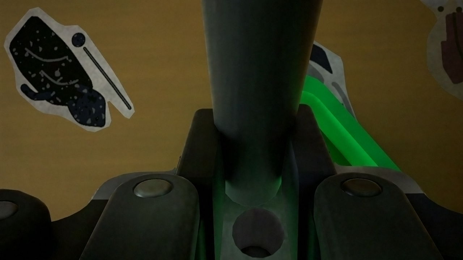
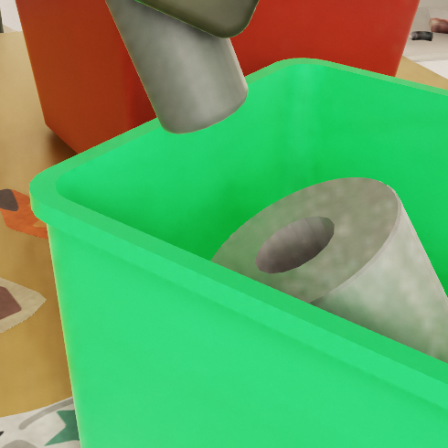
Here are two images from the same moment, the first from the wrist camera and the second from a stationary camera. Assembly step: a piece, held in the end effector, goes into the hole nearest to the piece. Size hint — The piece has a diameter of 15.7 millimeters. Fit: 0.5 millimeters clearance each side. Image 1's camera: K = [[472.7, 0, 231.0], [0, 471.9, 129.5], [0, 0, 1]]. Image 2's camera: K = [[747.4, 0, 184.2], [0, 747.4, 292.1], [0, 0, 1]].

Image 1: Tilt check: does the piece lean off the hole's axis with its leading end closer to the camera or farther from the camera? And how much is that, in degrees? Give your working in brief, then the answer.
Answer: Leading end at (250, 179)
50 mm back along its center line: (256, 79)
If it were straight, that would be at (260, 47)
The difference has a component of 30.3 px closer to the camera
At about 4.29 px/mm, that's 30.3 / 4.29 = 7.1 mm
Its rear end leans asin(7.1 / 50) = 8° that way, so its leading end points farther from the camera
Answer: 8° farther
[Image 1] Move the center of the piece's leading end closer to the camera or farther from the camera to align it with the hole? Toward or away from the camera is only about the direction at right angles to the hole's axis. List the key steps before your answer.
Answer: Image 1: leading end at (250, 179), hole at (258, 232)
Image 2: leading end at (207, 115), hole at (294, 244)
Let g be the gap along the axis, d the offset away from image 1's camera, and s the offset to the right in image 1
s ≈ -3.7 mm
In image 1 it looks 13.3 mm out along the axis: 0.37 g + 0.93 d + 0.03 s = 13.3
In image 2 it looks 26.3 mm out along the axis: 0.88 g + 0.48 s = 26.3
Solving: g = 31.9 mm, d = 1.7 mm
Answer: closer
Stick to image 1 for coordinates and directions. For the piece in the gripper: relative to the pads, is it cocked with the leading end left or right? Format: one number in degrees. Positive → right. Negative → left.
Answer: -1
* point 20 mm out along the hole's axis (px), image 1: (261, 205)
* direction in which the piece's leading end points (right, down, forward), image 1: [0.02, 0.44, 0.90]
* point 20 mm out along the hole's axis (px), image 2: (244, 160)
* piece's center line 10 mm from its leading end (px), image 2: (184, 59)
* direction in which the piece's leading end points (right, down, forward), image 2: [0.39, 0.79, 0.48]
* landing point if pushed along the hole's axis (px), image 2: (291, 256)
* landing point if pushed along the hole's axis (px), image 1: (247, 226)
